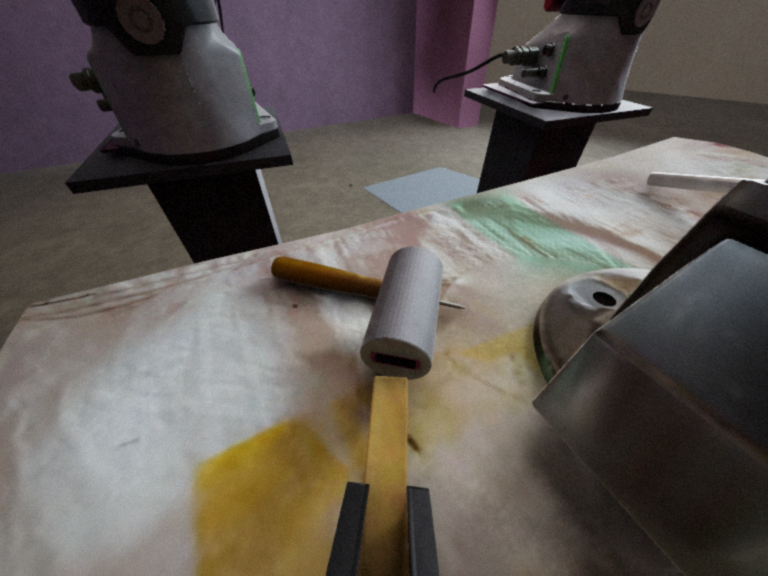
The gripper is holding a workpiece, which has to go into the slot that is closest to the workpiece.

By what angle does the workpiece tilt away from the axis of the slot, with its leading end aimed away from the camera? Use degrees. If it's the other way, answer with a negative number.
-8.0
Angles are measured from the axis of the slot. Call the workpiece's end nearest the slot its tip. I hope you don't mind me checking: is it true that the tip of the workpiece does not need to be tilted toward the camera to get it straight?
Yes
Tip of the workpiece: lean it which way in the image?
Right
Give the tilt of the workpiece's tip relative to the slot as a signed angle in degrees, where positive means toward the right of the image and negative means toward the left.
-9.4°
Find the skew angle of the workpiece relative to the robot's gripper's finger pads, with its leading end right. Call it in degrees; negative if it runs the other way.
-1.8
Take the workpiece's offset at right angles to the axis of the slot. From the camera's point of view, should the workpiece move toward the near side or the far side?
Toward the far side.
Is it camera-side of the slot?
Yes.
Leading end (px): (390, 377)
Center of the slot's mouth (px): (394, 361)
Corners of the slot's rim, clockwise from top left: (374, 352), (416, 360), (415, 369), (374, 361)
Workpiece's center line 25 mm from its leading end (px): (387, 447)
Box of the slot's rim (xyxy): [374, 352, 416, 369]
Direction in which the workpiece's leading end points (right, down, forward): [0.07, -0.80, 0.59]
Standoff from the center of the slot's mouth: 9 mm
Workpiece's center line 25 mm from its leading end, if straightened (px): (376, 442)
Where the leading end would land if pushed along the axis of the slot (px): (394, 358)
